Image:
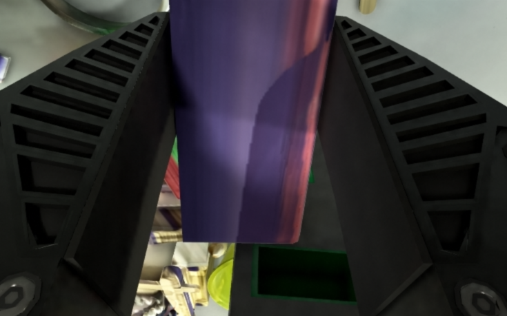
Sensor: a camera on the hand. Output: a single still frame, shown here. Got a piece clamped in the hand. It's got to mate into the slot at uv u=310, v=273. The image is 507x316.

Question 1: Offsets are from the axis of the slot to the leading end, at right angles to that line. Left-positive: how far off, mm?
31 mm

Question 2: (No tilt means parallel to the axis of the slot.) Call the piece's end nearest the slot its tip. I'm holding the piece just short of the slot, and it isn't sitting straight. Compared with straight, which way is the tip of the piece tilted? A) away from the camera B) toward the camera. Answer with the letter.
B

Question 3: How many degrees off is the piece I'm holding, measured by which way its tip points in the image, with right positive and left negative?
2.7°

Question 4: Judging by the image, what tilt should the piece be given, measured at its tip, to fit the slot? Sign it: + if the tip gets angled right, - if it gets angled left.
-2.7°

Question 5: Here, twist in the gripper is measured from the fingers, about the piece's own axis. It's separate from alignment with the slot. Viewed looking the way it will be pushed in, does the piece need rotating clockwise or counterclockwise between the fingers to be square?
clockwise

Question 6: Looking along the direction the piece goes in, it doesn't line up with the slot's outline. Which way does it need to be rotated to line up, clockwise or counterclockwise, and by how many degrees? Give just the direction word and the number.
clockwise 5.1

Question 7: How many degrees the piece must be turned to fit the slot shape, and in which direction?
5.1° clockwise

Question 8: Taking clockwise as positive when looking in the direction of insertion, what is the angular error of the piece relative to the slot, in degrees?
-5.1°
